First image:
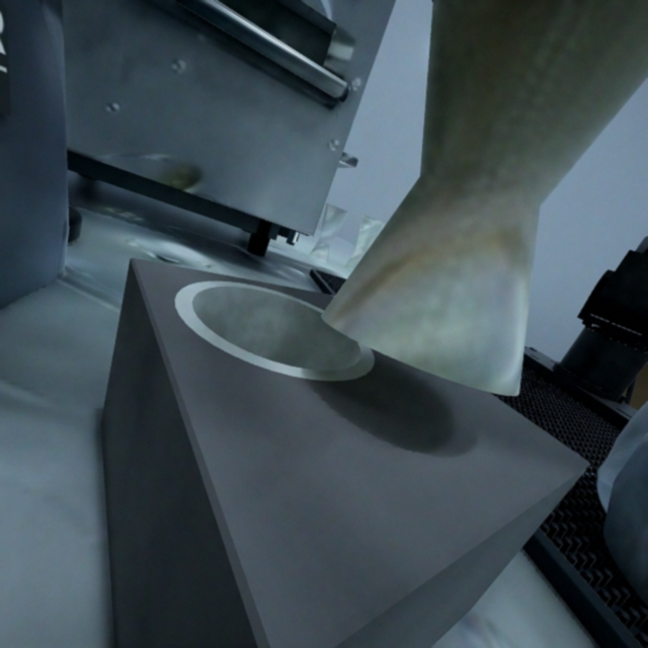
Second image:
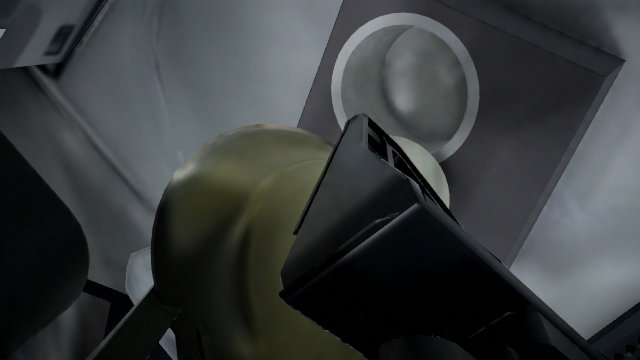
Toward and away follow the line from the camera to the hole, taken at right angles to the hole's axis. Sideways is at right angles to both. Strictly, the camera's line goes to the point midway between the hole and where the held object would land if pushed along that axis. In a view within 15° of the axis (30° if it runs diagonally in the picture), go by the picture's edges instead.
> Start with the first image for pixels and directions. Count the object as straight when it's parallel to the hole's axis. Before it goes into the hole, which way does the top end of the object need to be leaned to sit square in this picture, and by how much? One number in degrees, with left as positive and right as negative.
-3°

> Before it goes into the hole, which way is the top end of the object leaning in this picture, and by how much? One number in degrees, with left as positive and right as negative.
3°

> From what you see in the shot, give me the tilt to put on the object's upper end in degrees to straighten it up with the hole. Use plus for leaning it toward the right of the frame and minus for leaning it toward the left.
3°

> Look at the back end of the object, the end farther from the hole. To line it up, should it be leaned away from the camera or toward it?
Toward it

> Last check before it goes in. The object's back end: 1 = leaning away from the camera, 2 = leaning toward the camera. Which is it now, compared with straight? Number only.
1

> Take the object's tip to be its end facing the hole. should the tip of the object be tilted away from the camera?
yes

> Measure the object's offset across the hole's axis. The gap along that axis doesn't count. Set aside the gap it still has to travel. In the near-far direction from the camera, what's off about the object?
It's too near the camera.

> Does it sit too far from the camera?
No.

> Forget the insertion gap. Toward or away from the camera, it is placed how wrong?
Too much toward the camera

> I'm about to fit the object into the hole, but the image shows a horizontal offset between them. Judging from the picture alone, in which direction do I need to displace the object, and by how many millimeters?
Left, 32.6 mm.

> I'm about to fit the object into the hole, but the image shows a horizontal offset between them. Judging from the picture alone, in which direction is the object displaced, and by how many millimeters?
Right, 32.6 mm.
